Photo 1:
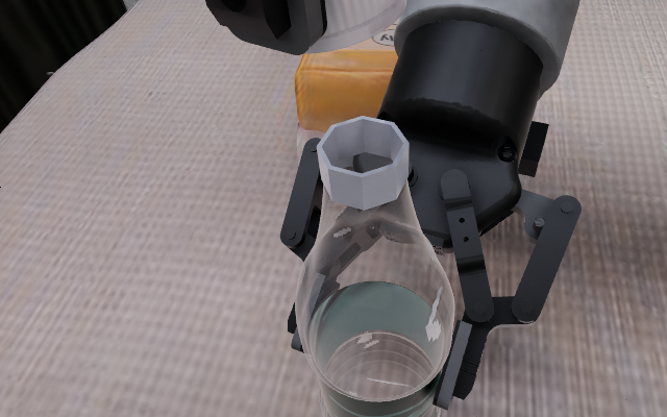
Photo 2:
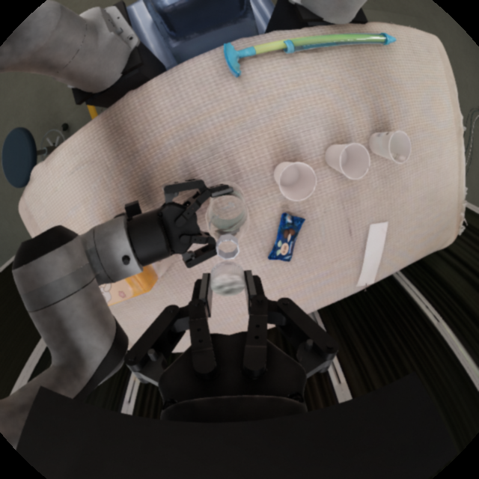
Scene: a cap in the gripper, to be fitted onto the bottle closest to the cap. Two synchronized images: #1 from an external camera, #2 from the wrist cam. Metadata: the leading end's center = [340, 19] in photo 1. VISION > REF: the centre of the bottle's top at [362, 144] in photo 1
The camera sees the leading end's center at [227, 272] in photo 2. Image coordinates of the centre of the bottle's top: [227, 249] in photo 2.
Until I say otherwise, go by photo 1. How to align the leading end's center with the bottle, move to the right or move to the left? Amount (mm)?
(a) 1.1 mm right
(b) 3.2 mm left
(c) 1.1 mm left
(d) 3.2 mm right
d

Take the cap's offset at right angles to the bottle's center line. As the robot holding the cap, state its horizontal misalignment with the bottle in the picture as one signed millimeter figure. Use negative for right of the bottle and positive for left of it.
+3.2 mm

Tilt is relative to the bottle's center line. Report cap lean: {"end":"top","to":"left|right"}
{"end":"top","to":"left"}

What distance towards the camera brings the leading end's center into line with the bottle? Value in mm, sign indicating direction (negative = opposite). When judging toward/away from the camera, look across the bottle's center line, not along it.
2.7

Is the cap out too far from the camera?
Yes

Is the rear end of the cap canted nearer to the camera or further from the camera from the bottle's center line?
Further

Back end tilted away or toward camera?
away
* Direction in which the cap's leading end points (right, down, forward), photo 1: [0.28, 0.71, 0.65]
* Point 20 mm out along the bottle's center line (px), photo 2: [227, 259]
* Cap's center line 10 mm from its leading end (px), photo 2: [227, 281]
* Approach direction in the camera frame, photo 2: [-0.05, -0.45, 0.89]
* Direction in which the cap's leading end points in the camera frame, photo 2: [-0.07, -0.63, 0.77]
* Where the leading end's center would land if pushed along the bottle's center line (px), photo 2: [227, 253]
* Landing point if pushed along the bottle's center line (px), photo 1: [350, 139]
